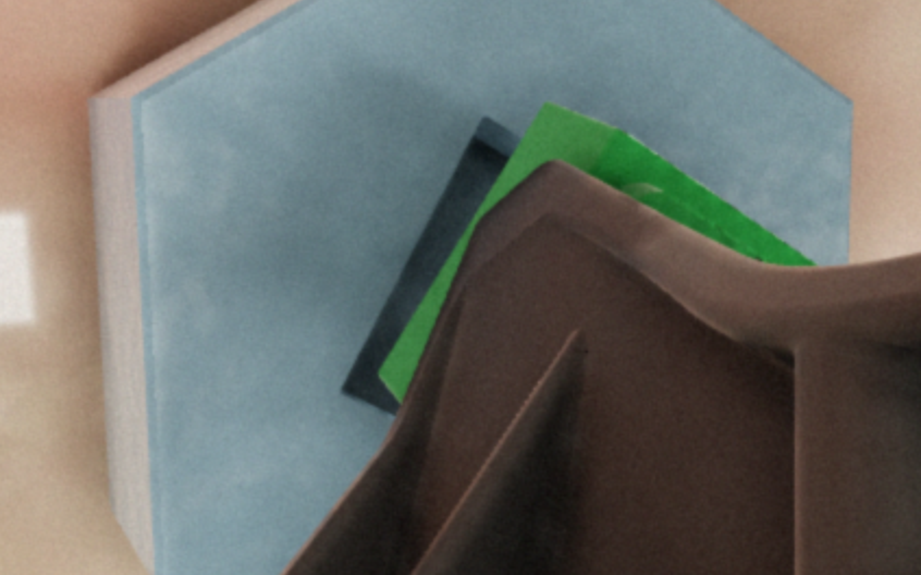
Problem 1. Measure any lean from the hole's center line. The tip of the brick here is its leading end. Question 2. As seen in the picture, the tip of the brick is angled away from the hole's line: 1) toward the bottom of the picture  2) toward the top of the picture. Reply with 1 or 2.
2
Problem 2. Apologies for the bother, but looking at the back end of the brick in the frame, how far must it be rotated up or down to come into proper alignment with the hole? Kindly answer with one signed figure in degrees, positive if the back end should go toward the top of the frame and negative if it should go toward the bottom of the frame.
+9°
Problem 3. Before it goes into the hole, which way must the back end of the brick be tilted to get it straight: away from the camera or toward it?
The back end must be tilted 2° away from the camera.
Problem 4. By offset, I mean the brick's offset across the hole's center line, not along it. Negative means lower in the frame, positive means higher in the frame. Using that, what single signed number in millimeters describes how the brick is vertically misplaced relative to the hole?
+2 mm
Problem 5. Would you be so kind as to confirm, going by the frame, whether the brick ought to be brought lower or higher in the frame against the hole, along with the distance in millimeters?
Lower, 2 mm
